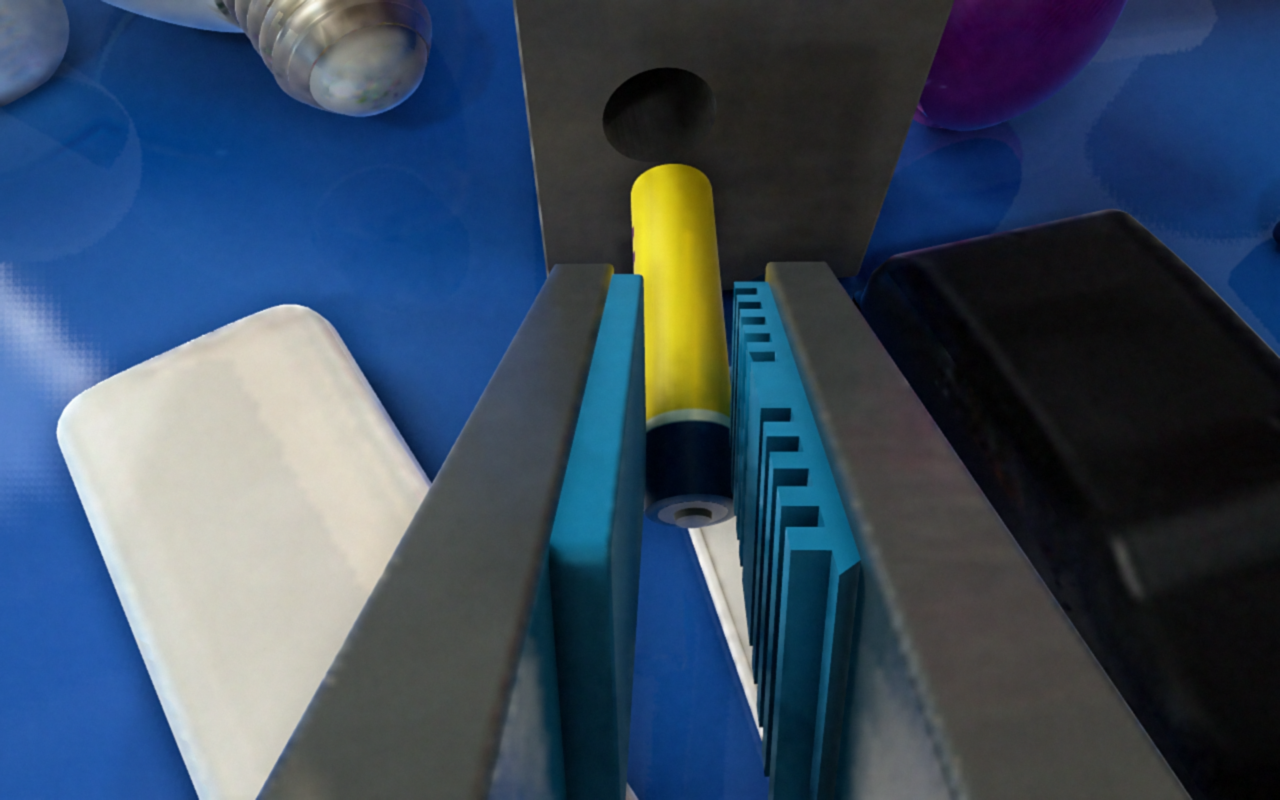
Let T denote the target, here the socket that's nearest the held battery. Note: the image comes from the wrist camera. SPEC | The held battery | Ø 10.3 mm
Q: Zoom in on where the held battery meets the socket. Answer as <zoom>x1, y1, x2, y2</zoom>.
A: <zoom>470, 0, 960, 490</zoom>
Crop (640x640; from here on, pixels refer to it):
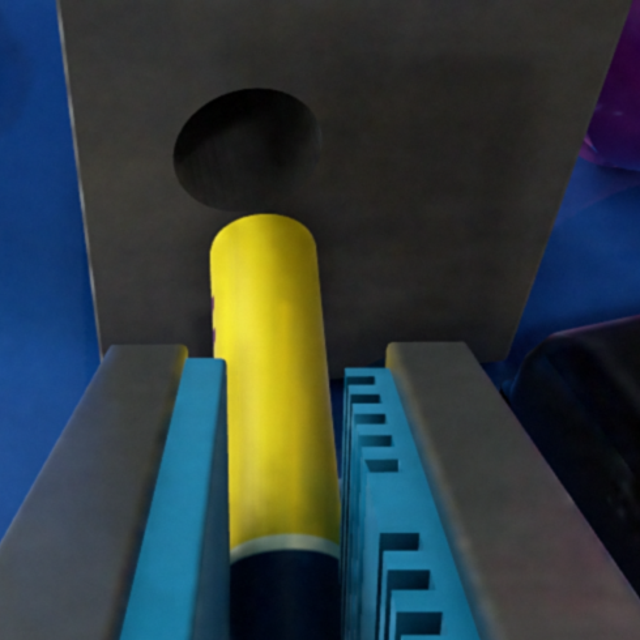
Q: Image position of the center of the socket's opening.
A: (247, 153)
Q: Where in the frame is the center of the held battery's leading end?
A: (262, 248)
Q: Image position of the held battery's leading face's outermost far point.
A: (271, 281)
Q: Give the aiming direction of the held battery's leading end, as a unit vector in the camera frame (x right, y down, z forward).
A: [-0.03, -0.89, 0.46]
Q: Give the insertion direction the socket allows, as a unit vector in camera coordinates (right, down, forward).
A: [-0.14, -0.84, 0.52]
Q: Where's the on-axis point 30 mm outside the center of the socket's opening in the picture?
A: (303, 390)
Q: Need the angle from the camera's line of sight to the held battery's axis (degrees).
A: 49°
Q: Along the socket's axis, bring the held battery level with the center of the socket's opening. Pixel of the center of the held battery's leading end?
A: (248, 185)
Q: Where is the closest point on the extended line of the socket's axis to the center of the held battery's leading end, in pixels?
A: (262, 216)
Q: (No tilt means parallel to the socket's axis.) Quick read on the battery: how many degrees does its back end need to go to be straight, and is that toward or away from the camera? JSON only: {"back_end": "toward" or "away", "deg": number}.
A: {"back_end": "toward", "deg": 3}
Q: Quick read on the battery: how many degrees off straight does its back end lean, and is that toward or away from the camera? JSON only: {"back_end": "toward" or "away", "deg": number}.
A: {"back_end": "away", "deg": 3}
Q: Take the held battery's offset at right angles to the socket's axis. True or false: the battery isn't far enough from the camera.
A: False
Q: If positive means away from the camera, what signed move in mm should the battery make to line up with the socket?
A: -4.0 mm
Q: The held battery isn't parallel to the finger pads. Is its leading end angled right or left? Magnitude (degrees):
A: Left, 3°
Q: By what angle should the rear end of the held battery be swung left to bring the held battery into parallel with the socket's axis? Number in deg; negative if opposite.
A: -7
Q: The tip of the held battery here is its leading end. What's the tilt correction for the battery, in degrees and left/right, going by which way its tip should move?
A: 7° left
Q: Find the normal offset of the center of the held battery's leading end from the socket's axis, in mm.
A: 4.1 mm
